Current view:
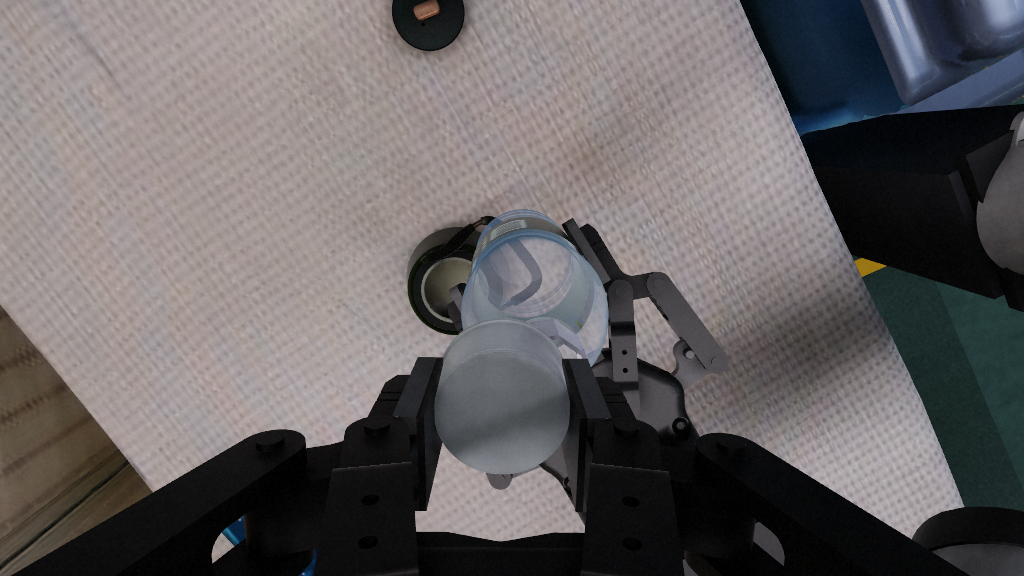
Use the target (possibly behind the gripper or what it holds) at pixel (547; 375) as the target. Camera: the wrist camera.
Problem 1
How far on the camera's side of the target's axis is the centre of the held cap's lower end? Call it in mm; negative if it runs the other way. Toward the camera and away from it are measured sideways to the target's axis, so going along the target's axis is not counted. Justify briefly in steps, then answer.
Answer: Leading end at [502, 378], target at [547, 375]
Gap along the axis ≈ 24.3 mm
Pushed straight on, it lands at [502, 347]
Its miss has a component of 32.7 px closer to the camera
Scale that way ≈ 3.03 px/mm
Offset = 32.7 / 3.03 = 10.8 mm
So: 10.8

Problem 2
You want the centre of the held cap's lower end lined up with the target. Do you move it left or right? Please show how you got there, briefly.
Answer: Leading end at [502, 378], target at [547, 375]
Gap along the axis ≈ 24.3 mm
Pushed straight on, it lands at [502, 347]
Its miss has a component of 42.1 px left
Scale that way ≈ 3.22 px/mm
Offset = 42.1 / 3.22 = 13.1 mm
So: Right

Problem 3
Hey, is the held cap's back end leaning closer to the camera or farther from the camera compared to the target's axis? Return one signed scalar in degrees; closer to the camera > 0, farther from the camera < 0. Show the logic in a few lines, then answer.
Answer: If it were straight, the held cap would be seen about 23° from end-on
It's seen about 23° from end-on
Its back end leans 23 - 23 = 0°
So: 0
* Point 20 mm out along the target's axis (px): [553, 403]
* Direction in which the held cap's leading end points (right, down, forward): [-0.01, -0.25, 0.97]
